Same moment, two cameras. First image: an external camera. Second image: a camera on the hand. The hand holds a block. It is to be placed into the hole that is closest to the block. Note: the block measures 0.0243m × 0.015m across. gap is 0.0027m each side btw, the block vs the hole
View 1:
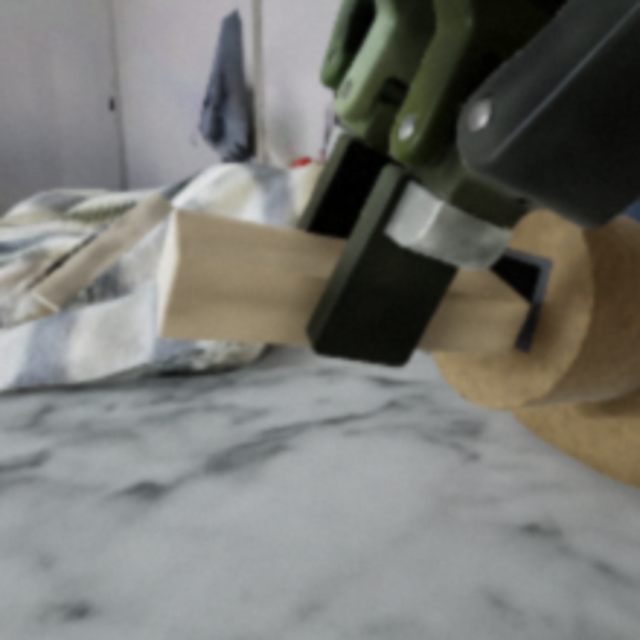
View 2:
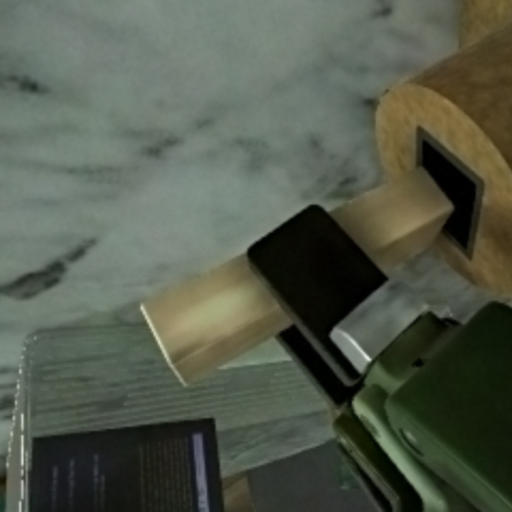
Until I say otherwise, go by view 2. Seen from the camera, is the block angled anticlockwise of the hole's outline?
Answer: No

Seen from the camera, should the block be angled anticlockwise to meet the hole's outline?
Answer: Yes

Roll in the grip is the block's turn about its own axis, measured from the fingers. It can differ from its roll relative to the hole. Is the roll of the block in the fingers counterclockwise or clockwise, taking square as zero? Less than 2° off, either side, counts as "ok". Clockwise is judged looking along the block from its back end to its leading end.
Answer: ok

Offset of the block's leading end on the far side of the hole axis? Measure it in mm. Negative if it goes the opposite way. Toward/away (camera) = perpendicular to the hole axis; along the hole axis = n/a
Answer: 7.2

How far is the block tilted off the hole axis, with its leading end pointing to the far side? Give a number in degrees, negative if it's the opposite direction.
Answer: 6

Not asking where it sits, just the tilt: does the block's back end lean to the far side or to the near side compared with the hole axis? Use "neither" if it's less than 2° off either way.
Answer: Near side
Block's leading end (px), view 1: x=496, y=307
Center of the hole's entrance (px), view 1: x=493, y=289
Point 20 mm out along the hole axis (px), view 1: x=439, y=281
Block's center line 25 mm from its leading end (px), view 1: x=416, y=297
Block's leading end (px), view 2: x=427, y=207
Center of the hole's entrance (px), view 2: x=445, y=196
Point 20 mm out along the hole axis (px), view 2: x=387, y=234
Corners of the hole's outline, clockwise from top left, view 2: x=422, y=137, x=477, y=185, x=466, y=250, x=421, y=205
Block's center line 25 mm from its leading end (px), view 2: x=354, y=246
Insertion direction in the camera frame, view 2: [0.81, -0.51, 0.30]
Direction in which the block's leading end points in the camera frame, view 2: [0.82, -0.42, 0.39]
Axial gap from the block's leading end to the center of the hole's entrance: 3.3 mm
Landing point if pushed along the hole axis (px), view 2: x=436, y=201
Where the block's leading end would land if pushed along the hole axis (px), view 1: x=504, y=308
